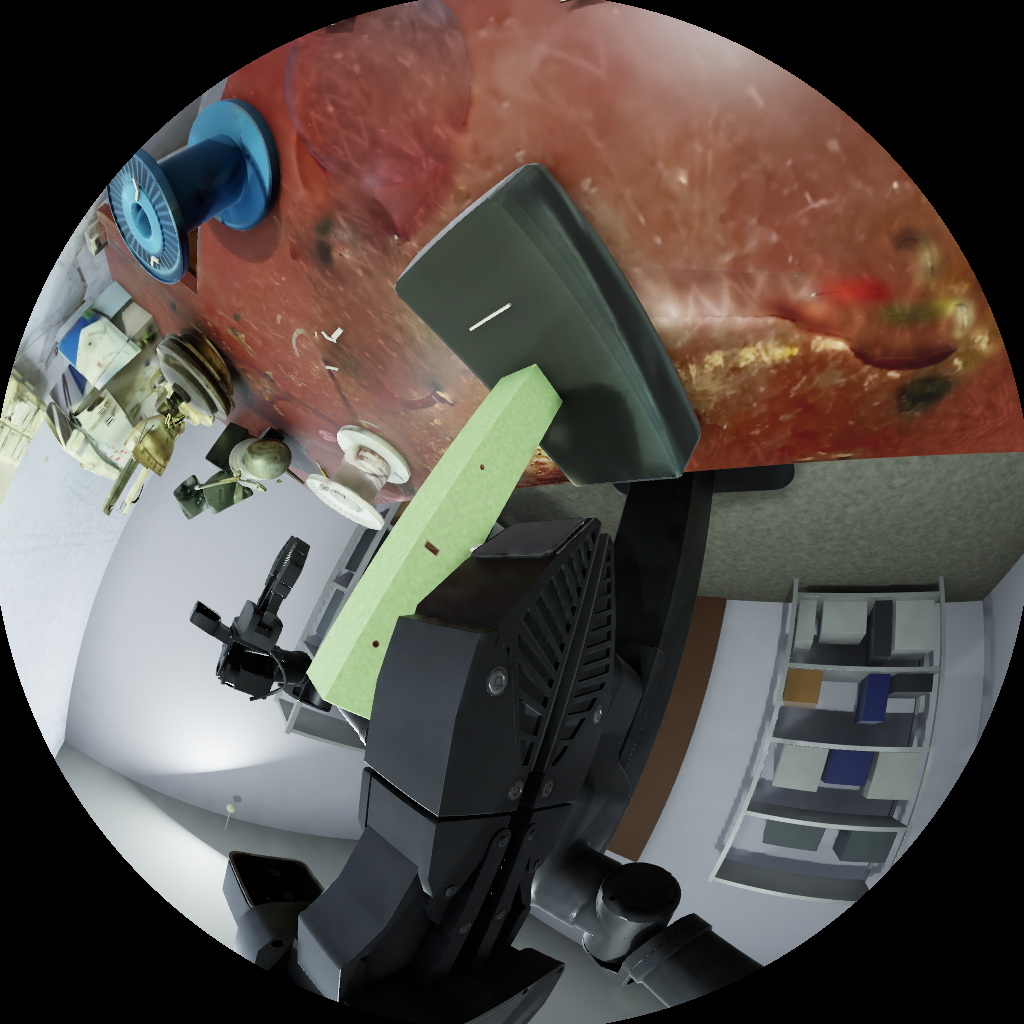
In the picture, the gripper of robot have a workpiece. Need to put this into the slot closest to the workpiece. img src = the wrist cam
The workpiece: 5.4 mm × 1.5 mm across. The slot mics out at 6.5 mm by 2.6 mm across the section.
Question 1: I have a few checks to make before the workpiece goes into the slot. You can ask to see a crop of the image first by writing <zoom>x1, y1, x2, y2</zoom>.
<zoom>400, 500, 500, 600</zoom>
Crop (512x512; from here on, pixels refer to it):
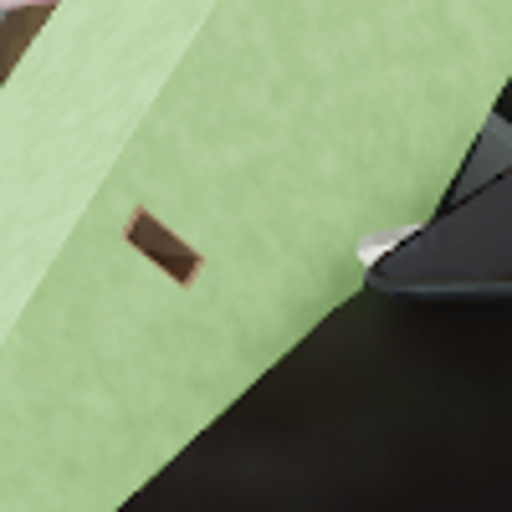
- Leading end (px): (382, 270)
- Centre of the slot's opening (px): (163, 247)
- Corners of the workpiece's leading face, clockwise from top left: (362, 235), (408, 288), (401, 304), (354, 252)
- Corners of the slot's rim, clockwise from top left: (142, 210), (199, 257), (183, 284), (125, 237)
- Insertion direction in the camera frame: [-0.69, 0.03, 0.72]
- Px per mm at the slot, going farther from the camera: 10.9
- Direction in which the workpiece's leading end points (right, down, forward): [-0.82, 0.22, 0.53]
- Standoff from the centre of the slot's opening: 27.4 mm
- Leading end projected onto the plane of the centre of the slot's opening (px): (168, 250)
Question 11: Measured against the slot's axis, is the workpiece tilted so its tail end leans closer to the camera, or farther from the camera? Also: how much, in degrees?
Can't tell exactly from this view: somewhere between 0° and 35° farther. A closer look or another angle would help.
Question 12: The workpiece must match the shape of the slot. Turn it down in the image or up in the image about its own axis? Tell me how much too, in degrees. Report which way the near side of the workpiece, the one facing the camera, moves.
Down, 7°
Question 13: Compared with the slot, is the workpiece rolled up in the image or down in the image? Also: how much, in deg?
Up, 7°
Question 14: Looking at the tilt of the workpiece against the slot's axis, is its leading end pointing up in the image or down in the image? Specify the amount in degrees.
Hard to tell from this view: probably between 14° up and 20° down. I'd look again from closer, or from another side.
